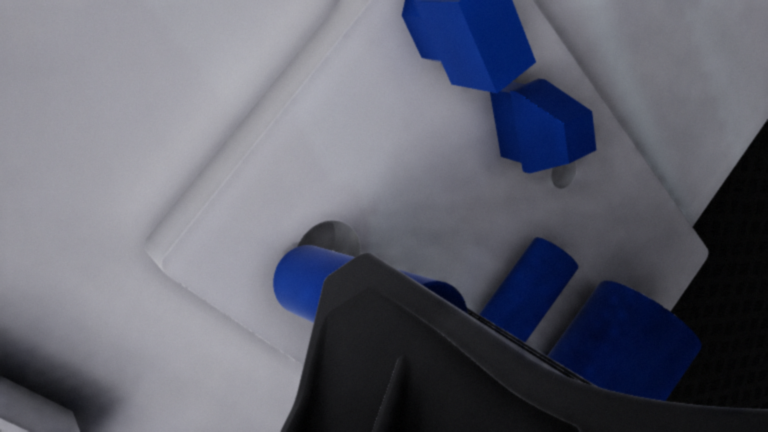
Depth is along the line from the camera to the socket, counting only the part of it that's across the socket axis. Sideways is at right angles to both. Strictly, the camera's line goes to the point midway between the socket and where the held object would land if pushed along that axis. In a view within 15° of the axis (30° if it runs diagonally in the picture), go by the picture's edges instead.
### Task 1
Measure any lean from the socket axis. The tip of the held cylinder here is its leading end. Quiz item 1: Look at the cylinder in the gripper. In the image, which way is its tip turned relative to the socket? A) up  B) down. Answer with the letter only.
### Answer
B
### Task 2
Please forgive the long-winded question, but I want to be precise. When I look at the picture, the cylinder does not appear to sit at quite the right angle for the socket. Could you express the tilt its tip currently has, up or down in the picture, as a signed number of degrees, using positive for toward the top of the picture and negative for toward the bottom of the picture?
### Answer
-8°
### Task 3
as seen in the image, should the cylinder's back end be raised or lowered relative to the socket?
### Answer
it should be lowered.
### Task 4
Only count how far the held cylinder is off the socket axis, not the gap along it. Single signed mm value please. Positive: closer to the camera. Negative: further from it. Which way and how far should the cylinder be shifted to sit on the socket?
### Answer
-3.9
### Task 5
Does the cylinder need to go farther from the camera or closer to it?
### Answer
Farther from the camera, by 3.9 mm.
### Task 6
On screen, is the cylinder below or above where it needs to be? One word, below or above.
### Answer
below
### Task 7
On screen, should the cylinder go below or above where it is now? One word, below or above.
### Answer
above
